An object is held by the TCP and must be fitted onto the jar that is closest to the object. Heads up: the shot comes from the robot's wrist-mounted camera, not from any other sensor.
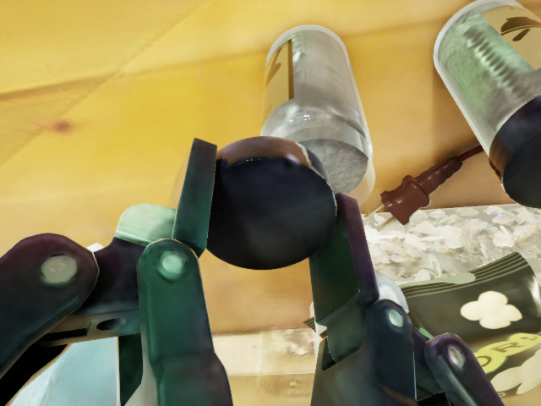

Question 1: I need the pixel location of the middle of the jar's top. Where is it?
[316, 168]

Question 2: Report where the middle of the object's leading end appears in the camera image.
[263, 196]

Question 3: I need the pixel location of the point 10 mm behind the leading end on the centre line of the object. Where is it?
[264, 215]

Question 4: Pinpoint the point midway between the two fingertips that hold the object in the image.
[267, 186]

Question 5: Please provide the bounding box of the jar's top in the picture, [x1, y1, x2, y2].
[266, 126, 368, 203]

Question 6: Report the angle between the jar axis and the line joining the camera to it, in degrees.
41 degrees

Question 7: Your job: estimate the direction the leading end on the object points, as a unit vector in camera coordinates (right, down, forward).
[-0.05, -0.60, 0.80]

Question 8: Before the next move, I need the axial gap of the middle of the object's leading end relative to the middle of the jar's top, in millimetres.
16.1 mm

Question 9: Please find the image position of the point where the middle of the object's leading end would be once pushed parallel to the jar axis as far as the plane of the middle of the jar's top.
[265, 164]

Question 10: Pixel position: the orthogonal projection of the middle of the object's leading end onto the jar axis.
[319, 200]

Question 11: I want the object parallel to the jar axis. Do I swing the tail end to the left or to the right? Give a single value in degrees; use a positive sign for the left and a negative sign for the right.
5

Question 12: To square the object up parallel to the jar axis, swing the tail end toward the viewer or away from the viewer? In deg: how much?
Away, 9 degrees

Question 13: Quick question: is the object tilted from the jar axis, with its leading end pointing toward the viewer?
No

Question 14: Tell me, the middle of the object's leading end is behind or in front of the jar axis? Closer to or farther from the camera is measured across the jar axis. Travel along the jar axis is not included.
In front

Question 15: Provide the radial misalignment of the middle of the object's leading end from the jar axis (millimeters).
18.7 mm
